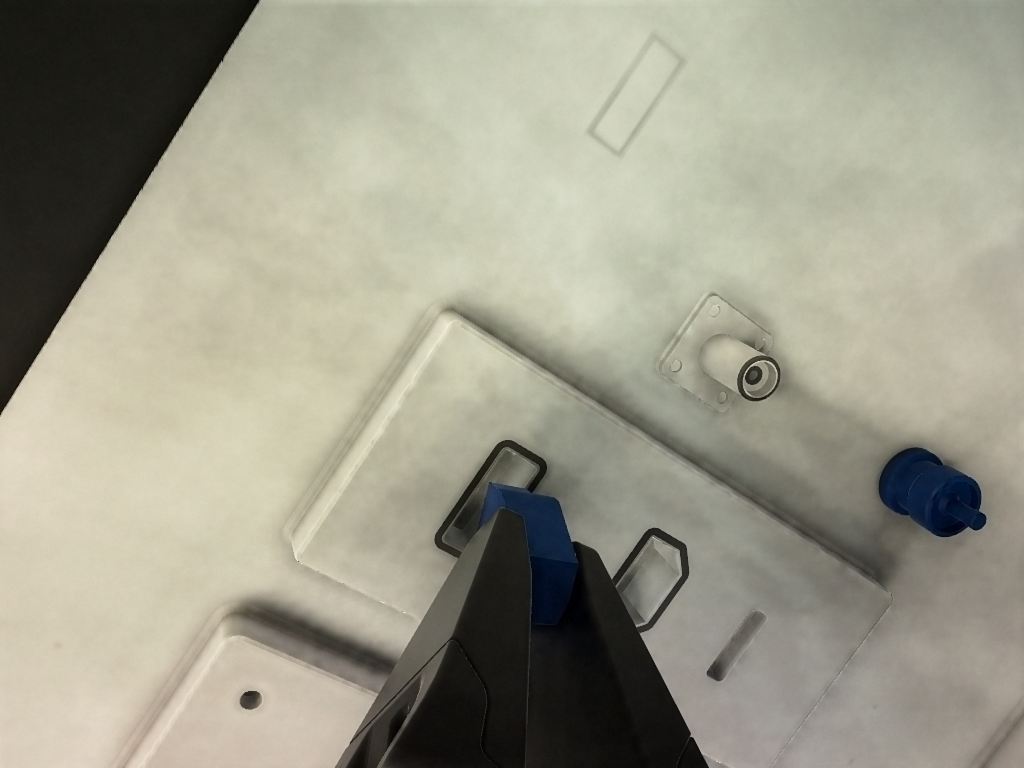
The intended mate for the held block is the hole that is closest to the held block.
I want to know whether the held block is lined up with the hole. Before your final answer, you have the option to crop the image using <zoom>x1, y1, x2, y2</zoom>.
<zoom>310, 370, 600, 660</zoom>
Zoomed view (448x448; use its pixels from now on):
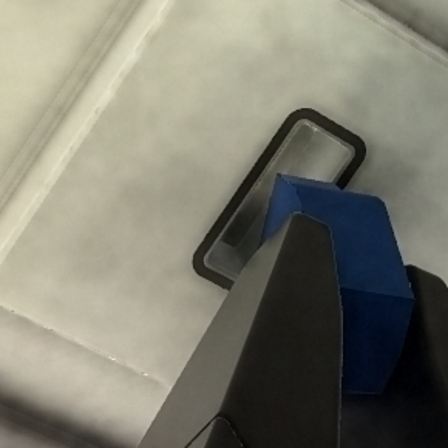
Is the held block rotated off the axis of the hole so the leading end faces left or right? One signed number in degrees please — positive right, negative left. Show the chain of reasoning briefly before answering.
Leading end at (286, 258)
20 mm back along its center line: (340, 320)
If it were straight, that would be at (343, 349)
The difference has a component of 2.7 px left
At about 10.0 px/mm, that's 2.7 / 10.0 = 0.3 mm
Its tail end leans asin(0.3 / 20) = 1° that way, so its leading end points right
Final answer: 1
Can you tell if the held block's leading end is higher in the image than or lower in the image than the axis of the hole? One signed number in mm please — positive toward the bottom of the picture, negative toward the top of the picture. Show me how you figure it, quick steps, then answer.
Leading end at (286, 258), hole at (279, 206)
Gap along the axis ≈ 9.9 mm
Pushed straight in, it lands at (262, 220)
Its miss has a component of 11.7 px toward the bottom of the picture
Scale that way ≈ 8.0 px/mm
Offset = 11.7 / 8.0 = 1.5 mm
Final answer: 1.5
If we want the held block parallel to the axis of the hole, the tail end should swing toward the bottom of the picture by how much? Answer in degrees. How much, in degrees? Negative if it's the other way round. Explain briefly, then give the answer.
Leading end at (286, 258)
20 mm back along its center line: (340, 320)
If it were straight, that would be at (343, 349)
The difference has a component of 28.0 px toward the top of the picture
At about 9.2 px/mm, that's 28.0 / 9.2 = 3.0 mm
Its tail end leans asin(3.0 / 20) = 9° that way, so its leading end points toward the bottom of the picture
Final answer: 9
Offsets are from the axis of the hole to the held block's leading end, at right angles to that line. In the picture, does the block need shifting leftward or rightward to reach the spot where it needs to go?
It needs shifting rightward.
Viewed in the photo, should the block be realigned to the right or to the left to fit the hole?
Right
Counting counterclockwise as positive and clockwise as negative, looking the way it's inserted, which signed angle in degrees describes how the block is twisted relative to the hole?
19°
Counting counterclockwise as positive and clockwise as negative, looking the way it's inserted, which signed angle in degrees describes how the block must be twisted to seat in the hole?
-19°
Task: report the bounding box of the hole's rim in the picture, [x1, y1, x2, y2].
[205, 121, 353, 288]
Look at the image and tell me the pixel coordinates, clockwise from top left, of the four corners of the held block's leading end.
(276, 173), (334, 183), (295, 341), (237, 333)
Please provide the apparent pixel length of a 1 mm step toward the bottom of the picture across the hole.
8.0
